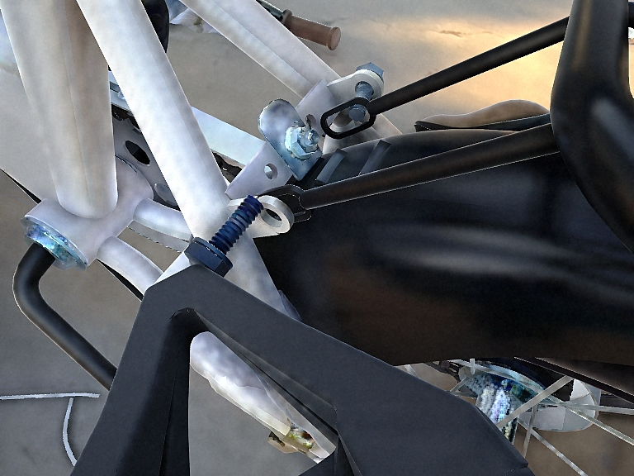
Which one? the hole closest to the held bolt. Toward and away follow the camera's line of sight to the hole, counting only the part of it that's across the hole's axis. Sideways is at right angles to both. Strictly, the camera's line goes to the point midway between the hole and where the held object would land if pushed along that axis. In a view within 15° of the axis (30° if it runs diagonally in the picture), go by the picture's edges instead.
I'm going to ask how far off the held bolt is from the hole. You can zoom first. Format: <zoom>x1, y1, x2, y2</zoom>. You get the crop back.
<zoom>160, 170, 310, 320</zoom>
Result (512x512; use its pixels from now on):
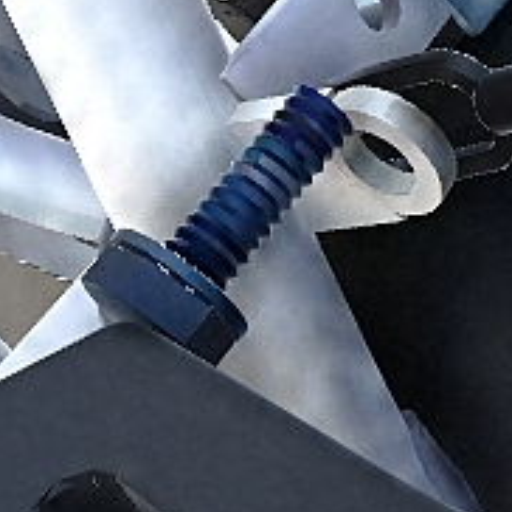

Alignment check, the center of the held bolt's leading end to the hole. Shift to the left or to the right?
Right

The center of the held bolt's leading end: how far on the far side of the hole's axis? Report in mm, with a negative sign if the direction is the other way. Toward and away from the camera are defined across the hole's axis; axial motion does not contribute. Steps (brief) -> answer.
Leading end at (324, 110), hole at (377, 163)
Gap along the axis ≈ 2.6 mm
Pushed straight in, it lands at (341, 88)
Its miss has a component of 38.4 px nearer to the camera
Scale that way ≈ 6.92 px/mm
Offset = 38.4 / 6.92 = 5.5 mm
So: -5.5

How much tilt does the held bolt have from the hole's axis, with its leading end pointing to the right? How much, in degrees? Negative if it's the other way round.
2

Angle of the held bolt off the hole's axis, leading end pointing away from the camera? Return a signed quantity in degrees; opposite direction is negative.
-14
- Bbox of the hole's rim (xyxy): [339, 130, 415, 195]
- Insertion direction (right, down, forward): [0.44, -0.70, 0.56]
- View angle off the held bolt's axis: 71°
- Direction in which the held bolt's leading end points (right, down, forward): [0.55, -0.76, 0.35]
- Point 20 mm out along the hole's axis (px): (244, 346)
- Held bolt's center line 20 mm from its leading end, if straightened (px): (176, 298)
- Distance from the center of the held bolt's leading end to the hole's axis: 8.1 mm
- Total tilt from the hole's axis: 14°
